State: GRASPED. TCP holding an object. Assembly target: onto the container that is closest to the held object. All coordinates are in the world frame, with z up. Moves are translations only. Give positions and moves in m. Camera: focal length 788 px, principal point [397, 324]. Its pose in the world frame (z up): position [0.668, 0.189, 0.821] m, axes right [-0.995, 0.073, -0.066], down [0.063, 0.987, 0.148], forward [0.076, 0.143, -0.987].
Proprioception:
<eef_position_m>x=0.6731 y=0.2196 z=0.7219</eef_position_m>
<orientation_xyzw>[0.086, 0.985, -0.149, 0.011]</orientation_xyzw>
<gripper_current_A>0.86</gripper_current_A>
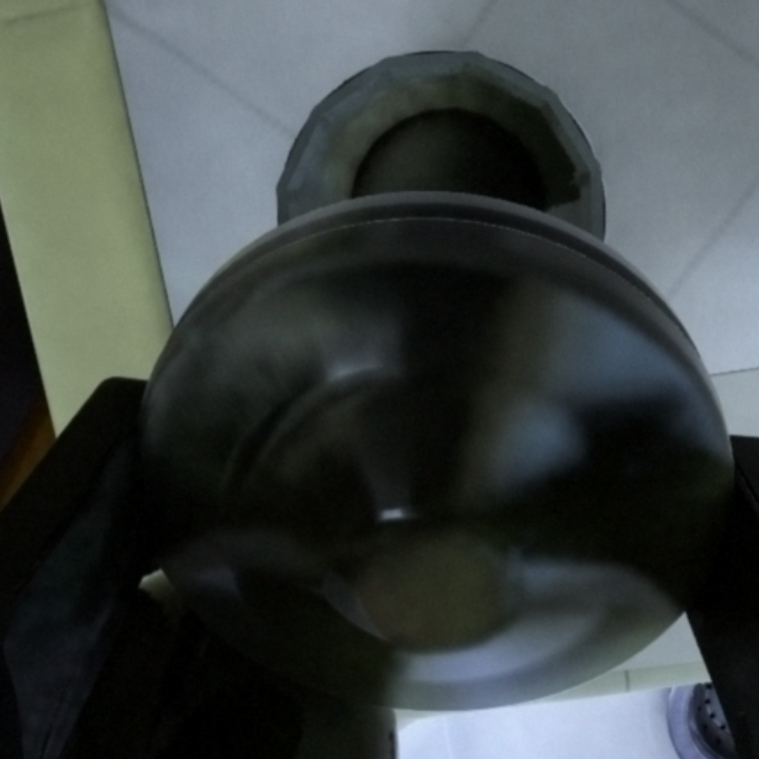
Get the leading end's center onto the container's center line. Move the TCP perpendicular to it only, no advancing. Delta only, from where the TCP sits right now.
x=-0.0025 y=-0.0275 z=0.0000
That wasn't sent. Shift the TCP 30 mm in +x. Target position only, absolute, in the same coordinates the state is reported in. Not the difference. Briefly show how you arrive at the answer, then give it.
Now at x=0.6731 y=0.2196 z=0.7219
Move by x=0.0300 y=0.0000 z=0.0000
x: 0.6731 + 0.0300 = 0.7031
y: 0.2196 + 0.0000 = 0.2196
z: 0.7219 + 0.0000 = 0.7219
Answer: x=0.7031 y=0.2196 z=0.7219
